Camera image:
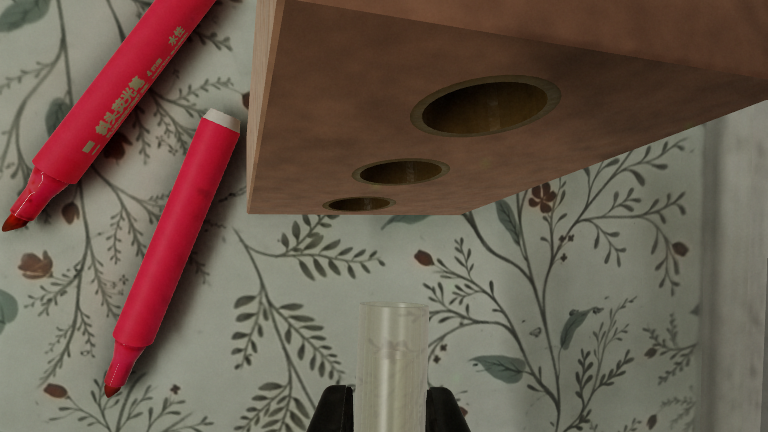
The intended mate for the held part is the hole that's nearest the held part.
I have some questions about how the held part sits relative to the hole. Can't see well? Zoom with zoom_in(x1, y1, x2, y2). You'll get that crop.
zoom_in(230, 32, 630, 432)
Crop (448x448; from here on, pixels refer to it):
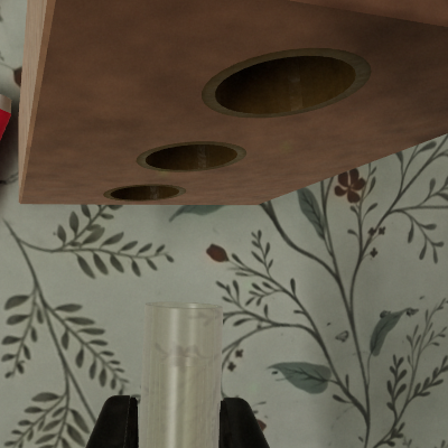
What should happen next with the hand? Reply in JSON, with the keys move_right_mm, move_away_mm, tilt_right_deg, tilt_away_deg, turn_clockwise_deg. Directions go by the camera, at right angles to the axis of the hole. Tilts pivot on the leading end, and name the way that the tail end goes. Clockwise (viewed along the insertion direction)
{"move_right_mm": 3.2, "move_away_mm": -2.4, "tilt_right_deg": 6, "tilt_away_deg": -2, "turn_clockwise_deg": 0}
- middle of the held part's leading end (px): (184, 304)
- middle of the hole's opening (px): (191, 158)
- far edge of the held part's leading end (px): (184, 302)
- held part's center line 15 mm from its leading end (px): (181, 385)
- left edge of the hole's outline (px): (145, 161)
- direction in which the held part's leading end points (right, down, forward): [0.04, -0.99, 0.13]
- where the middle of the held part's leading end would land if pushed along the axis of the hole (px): (175, 162)
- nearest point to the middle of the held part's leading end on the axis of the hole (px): (200, 304)
